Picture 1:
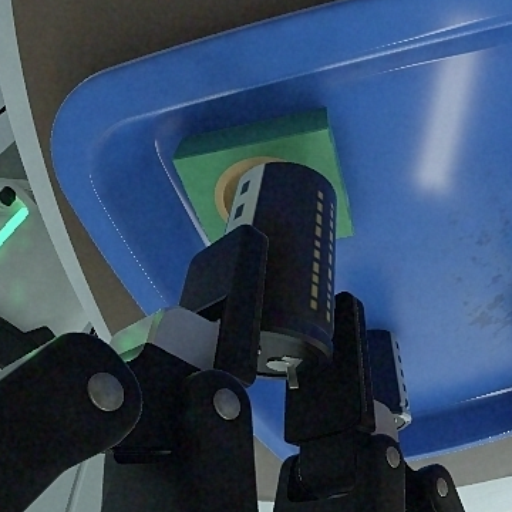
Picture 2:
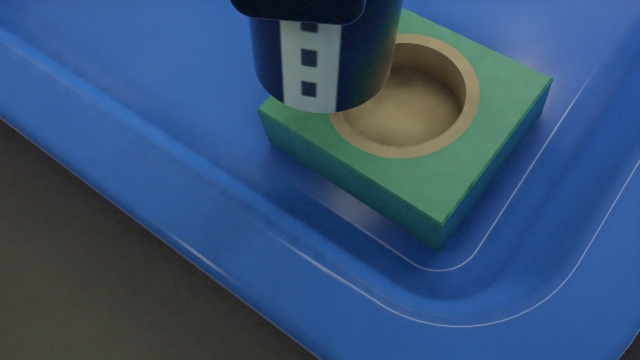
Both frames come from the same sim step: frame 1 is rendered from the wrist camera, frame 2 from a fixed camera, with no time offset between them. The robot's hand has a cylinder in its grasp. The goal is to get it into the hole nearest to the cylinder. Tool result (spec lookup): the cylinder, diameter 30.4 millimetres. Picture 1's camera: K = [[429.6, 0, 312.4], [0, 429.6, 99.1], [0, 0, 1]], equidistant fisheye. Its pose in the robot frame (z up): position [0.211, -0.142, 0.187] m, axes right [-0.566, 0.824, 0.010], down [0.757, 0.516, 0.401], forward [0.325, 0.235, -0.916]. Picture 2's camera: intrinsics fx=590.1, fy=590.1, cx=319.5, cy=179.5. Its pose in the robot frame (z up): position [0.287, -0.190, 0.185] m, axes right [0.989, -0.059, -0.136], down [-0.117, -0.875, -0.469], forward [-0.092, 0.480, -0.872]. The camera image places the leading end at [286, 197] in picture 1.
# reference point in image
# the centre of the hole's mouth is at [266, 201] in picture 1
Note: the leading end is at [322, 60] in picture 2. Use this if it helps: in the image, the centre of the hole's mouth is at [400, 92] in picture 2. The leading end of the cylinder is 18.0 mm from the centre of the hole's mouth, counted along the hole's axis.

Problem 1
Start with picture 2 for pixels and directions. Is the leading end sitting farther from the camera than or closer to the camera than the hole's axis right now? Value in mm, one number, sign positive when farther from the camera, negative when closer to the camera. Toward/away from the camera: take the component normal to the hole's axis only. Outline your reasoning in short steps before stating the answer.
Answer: Picture 2: leading end at [322, 60], hole at [400, 92]
Picture 1: leading end at [286, 197], hole at [266, 201]
Let g be the gap along the axis, d the offset away from picture 2's camera, and s the offset to the right in picture 2
s ≈ -17.3 mm
In picture 2 it looks 7.7 mm out along the axis: 0.59 g + 0.8 d + 0.08 s = 7.7
In picture 1 it looks 5.6 mm across the axis (right is positive): 0.9 d - 0.43 s = 5.6
Solving: g = 18.2 mm, d = -2.0 mm
Answer: -2.0

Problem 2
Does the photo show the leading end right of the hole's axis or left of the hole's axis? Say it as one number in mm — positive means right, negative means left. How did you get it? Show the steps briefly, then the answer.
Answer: Leading end at [322, 60], hole at [400, 92]
Gap along the axis ≈ 18.0 mm
Pushed straight in, it lands at [332, 107]
Its miss has a component of 70.3 px left
Scale that way ≈ 4.05 px/mm
Offset = 70.3 / 4.05 = 17.4 mm
Answer: -17.4

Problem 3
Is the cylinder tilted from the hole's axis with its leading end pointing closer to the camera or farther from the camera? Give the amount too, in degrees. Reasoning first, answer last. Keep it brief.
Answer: Leading end at [322, 60]
10 mm back along its center line: [323, 28]
If it were straight, that would be at [315, 29]
The difference has a component of 1.1 px farther from the camera
At about 3.64 px/mm, that's 1.1 / 3.64 = 0.3 mm
Its rear end leans asin(0.3 / 10) = 2° that way, so its leading end points closer to the camera
Answer: Closer, 2 degrees
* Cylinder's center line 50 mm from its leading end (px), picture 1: [264, 350]
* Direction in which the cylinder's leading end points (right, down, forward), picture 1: [0.06, -0.53, 0.85]
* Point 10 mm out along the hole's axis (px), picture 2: [400, 66]
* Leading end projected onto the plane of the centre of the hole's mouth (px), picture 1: [288, 165]
